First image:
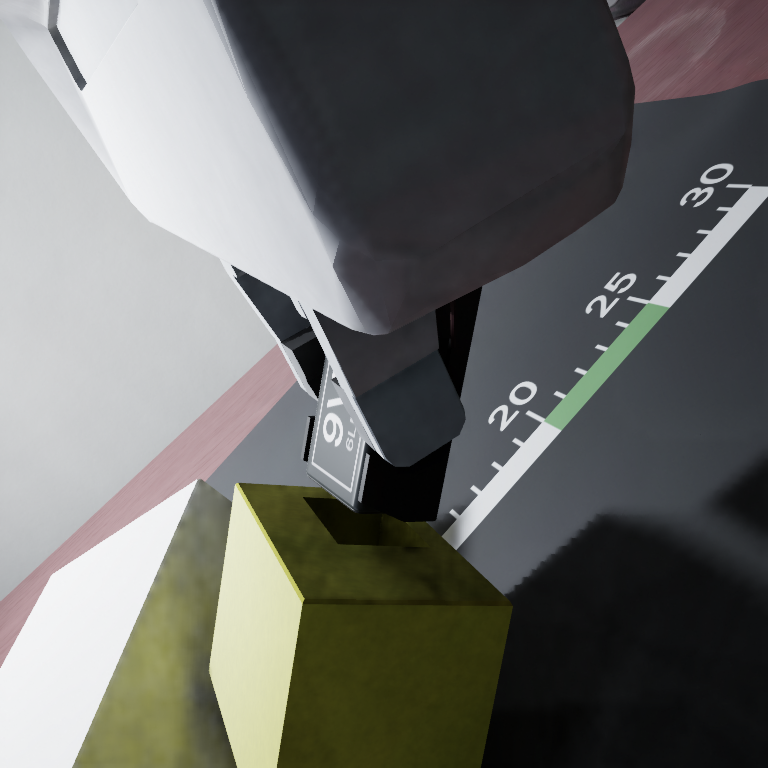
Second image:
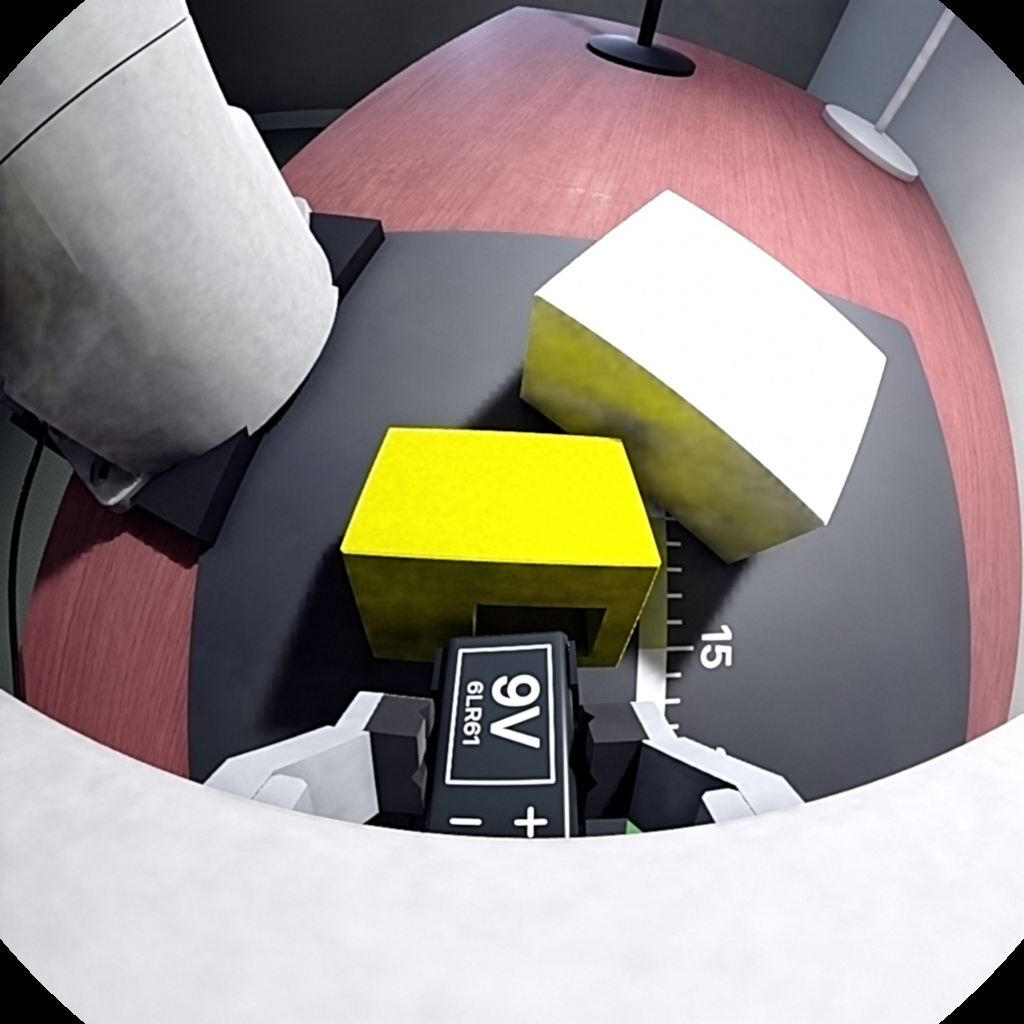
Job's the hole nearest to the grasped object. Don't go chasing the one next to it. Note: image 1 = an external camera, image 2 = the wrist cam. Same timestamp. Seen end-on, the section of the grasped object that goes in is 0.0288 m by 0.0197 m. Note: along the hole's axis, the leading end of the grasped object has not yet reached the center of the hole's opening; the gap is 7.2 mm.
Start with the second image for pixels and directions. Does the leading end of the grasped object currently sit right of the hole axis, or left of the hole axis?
Left
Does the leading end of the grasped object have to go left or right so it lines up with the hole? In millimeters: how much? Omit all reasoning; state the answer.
5.7 mm right
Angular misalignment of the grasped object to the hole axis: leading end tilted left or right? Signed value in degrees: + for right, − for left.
1
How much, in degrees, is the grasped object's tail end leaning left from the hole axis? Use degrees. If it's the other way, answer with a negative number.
1
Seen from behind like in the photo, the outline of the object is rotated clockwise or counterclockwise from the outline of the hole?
counterclockwise
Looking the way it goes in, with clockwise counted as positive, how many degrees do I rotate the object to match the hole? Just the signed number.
+11
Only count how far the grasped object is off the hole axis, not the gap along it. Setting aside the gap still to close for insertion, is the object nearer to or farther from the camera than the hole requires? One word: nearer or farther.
nearer
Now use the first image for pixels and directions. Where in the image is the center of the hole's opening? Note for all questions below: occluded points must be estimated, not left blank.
(363, 520)
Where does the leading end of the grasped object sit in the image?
(365, 498)
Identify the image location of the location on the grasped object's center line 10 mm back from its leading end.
(373, 455)
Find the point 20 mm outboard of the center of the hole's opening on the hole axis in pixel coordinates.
(377, 437)
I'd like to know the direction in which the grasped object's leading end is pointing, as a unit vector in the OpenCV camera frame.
[-0.18, 0.97, 0.18]
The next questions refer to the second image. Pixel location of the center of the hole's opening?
(536, 633)
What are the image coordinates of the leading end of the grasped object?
(511, 652)
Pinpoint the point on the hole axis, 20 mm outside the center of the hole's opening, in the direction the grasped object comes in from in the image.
(538, 707)
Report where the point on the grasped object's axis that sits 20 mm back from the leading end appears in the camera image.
(509, 733)
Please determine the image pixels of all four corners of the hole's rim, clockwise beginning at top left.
(472, 604), (606, 607), (589, 657), (473, 654)
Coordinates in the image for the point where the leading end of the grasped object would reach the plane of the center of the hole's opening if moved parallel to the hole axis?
(512, 626)
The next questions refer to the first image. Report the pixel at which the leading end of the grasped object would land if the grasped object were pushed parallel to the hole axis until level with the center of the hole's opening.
(360, 529)
